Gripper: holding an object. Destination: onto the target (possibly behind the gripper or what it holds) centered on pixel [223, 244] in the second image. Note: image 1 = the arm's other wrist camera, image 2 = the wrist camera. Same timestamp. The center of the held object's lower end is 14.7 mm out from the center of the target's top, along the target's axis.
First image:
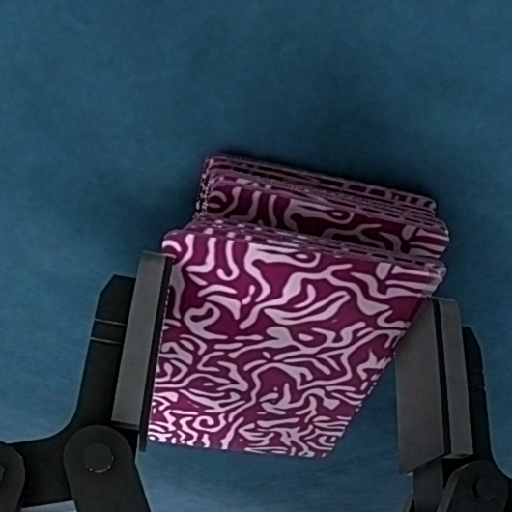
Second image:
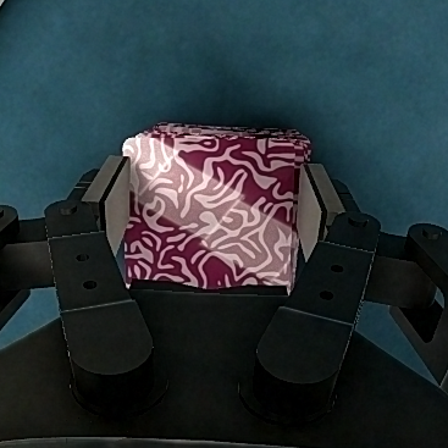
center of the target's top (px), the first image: (285, 316)
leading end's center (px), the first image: (274, 360)
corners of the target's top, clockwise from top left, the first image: (211, 180), (455, 235), (331, 397), (163, 371)
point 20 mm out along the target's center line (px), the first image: (284, 381)
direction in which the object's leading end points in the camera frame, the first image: [-0.02, -0.66, 0.75]
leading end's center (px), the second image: (214, 259)
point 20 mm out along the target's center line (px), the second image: (222, 268)
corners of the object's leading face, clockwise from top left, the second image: (137, 129), (308, 140), (283, 367), (131, 358)
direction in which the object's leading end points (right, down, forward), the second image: [0.02, -0.09, 1.00]
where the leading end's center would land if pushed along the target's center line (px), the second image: (215, 242)
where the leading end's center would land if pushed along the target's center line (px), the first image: (276, 313)
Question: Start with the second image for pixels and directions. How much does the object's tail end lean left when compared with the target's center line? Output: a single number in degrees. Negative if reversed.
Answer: -1
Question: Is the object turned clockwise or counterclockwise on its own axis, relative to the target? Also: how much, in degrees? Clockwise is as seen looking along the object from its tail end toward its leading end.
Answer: 1 deg counterclockwise
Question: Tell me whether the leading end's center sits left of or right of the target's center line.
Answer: left
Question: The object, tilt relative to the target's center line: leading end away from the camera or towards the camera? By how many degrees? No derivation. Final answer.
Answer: 7 deg away
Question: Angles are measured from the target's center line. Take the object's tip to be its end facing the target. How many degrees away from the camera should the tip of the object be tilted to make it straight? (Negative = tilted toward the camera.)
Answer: -7°
